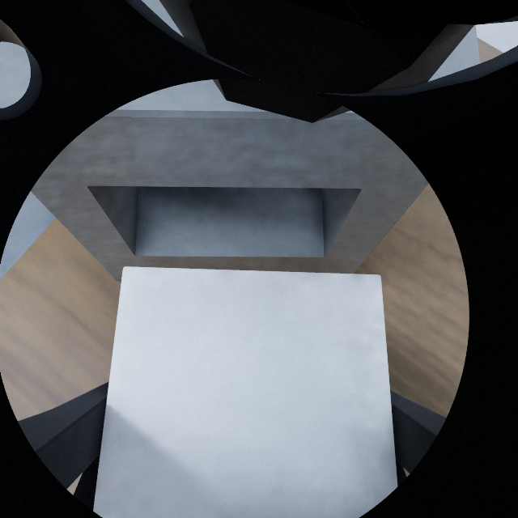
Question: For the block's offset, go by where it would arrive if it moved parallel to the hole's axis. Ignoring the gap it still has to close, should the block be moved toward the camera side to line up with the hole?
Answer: Yes
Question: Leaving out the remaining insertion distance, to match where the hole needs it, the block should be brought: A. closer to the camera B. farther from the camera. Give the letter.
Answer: A
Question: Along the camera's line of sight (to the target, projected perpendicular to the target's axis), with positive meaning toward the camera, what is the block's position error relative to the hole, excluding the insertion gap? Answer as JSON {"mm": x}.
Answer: {"mm": -1}
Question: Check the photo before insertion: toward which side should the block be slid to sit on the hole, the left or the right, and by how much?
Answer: The left, 5 mm
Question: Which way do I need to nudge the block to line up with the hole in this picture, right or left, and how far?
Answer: Left, 5 mm
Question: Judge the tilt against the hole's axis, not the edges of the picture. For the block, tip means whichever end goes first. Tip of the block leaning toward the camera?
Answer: No
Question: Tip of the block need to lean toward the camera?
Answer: Yes
